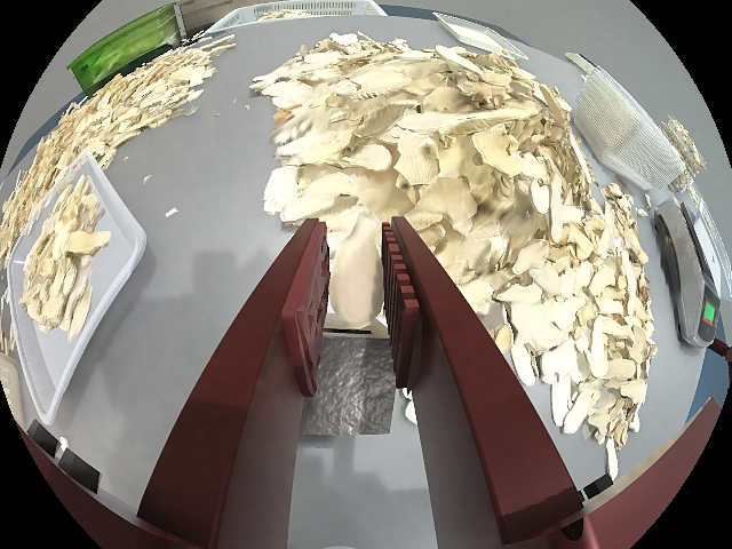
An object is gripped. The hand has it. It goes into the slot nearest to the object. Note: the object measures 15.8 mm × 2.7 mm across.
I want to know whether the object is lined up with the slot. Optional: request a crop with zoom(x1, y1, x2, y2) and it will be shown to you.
zoom(260, 180, 500, 420)
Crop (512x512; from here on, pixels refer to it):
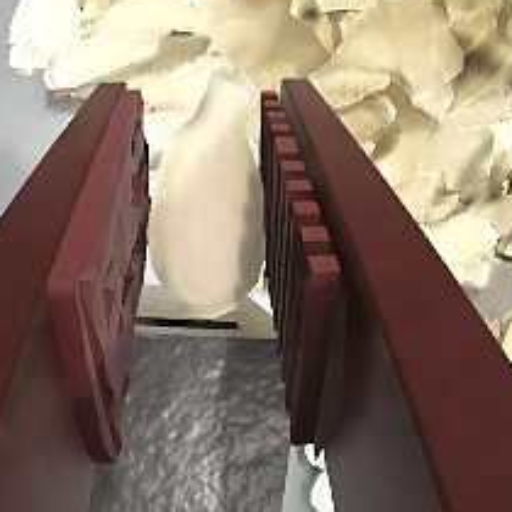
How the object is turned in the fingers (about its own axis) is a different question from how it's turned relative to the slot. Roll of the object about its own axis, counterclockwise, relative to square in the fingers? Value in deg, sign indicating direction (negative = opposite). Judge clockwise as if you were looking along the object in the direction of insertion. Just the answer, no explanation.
7
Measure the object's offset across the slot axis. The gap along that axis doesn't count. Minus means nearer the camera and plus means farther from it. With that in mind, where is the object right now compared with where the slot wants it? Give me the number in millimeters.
-5.8 mm
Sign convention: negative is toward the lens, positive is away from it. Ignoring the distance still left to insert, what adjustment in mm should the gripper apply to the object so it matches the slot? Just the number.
5.8
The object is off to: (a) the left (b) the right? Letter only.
b
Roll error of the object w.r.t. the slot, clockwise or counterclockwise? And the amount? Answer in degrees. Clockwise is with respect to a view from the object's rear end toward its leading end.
3 deg clockwise
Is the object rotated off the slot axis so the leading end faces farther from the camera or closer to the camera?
Closer
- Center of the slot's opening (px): (174, 322)
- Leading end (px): (201, 318)
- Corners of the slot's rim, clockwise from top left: (107, 314), (236, 321), (244, 330), (106, 323)
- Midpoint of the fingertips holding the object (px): (205, 155)
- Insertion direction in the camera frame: [-0.08, 1.00, 0.00]
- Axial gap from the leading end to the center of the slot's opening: 2.2 mm
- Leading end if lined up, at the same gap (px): (175, 307)
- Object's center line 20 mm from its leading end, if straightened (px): (215, 160)
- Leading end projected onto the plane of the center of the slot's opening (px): (200, 335)
